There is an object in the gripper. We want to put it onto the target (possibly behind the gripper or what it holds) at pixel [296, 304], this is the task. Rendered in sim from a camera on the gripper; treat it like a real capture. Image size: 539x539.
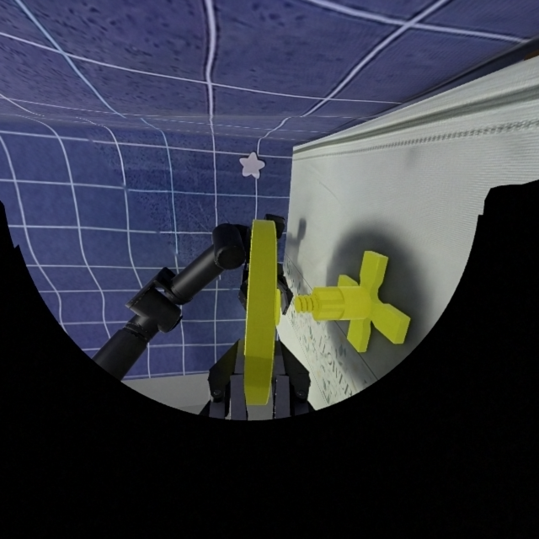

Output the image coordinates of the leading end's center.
[278, 307]

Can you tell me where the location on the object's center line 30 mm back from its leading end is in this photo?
[252, 306]

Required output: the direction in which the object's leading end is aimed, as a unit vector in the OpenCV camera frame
[1.00, 0.05, 0.07]

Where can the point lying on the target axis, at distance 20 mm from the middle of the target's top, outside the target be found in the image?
[280, 304]

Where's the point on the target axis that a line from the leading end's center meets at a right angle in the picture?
[277, 304]

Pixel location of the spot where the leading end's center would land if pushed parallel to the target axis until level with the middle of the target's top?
[298, 306]

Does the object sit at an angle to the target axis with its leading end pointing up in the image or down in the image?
down

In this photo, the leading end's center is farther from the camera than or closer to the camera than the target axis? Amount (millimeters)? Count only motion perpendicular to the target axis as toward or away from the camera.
Unclear from this view: somewhere between 9 mm closer and 7 mm farther. I'd look again from closer, or from another side.

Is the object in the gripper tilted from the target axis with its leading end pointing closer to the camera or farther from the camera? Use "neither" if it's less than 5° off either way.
closer
